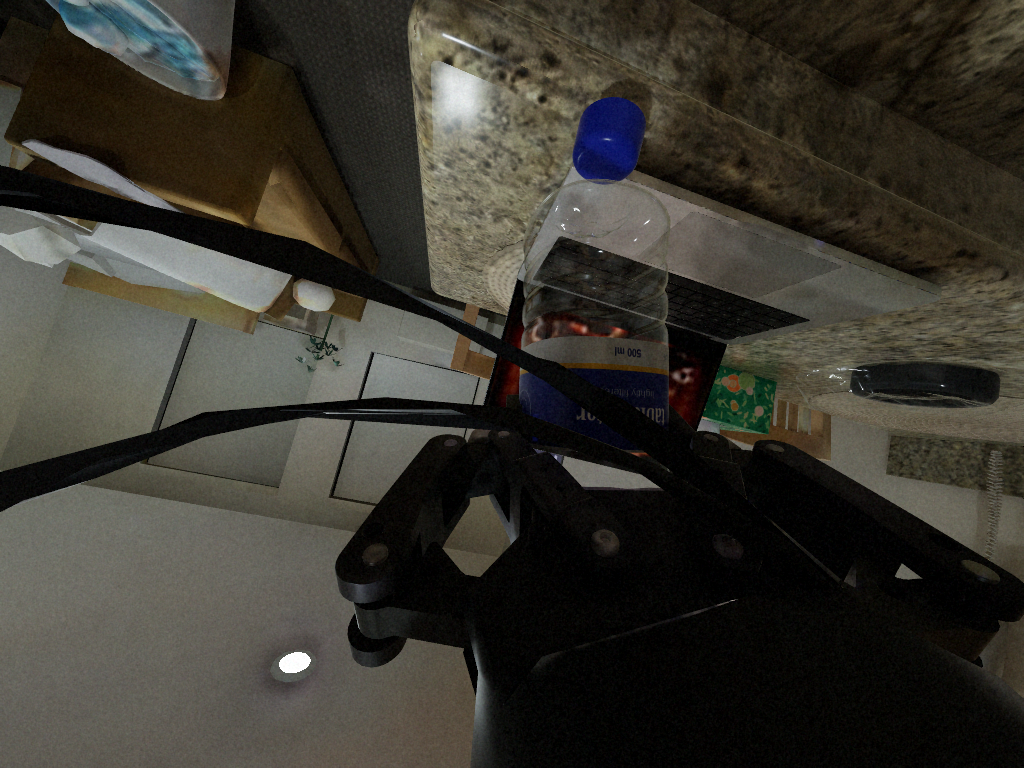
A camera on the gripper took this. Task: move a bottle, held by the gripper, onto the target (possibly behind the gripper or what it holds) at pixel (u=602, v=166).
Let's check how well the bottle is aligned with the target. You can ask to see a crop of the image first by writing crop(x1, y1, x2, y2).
crop(360, 100, 670, 410)
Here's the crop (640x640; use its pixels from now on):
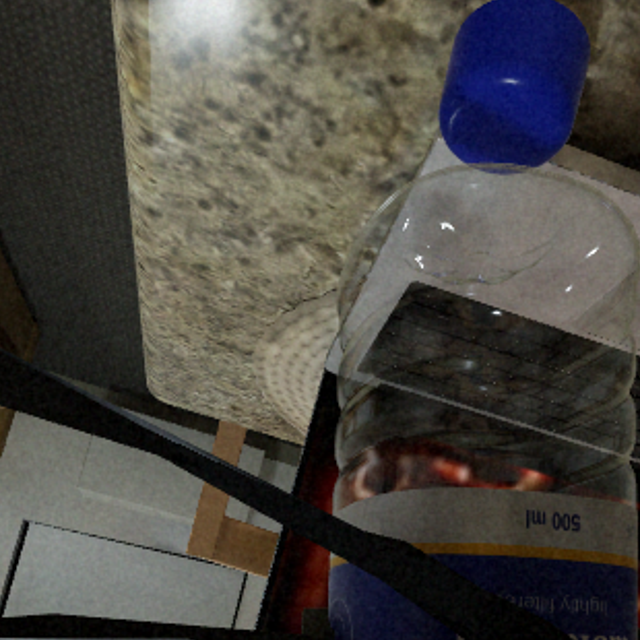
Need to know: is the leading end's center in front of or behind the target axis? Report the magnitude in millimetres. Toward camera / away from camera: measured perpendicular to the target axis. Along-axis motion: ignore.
3.0 mm behind
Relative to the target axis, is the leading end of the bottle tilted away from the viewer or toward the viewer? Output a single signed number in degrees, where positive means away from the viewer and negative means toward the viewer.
-2
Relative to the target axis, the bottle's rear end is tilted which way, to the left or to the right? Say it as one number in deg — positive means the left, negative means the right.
-12
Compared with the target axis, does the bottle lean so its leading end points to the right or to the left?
Left
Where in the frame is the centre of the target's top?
[500, 136]
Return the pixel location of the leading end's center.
[479, 234]
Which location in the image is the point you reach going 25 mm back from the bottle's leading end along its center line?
[477, 340]
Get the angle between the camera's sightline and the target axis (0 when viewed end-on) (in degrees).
50
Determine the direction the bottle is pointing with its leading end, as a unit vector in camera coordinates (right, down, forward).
[0.04, -1.00, 0.08]
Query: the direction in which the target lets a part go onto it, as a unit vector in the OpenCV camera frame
[0.24, -0.97, 0.09]
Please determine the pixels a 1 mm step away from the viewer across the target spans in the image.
3.4
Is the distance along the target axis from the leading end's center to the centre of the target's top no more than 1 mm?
No
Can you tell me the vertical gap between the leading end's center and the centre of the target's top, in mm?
22.2
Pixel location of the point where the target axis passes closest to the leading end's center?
[479, 226]
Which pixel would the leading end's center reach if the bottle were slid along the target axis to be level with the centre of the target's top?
[500, 146]
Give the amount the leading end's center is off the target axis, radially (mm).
3.0
